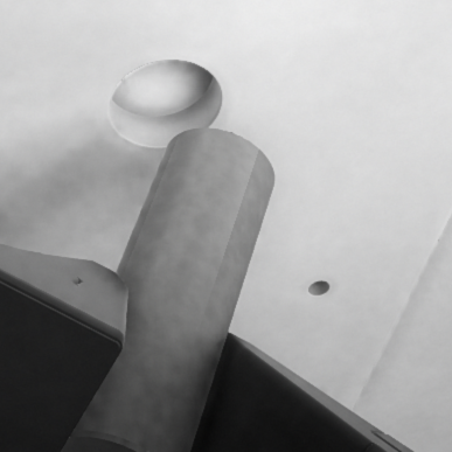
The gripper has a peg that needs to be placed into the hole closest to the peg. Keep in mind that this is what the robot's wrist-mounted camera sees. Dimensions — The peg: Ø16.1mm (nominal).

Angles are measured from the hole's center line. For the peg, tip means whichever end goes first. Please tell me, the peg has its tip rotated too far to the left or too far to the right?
Too far to the right.

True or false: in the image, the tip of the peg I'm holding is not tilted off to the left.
True

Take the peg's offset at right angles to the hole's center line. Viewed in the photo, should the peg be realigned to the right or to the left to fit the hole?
Left

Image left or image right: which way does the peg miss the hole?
Image right

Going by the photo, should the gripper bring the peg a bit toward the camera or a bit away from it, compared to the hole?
A bit away from the camera, 1.9 mm.
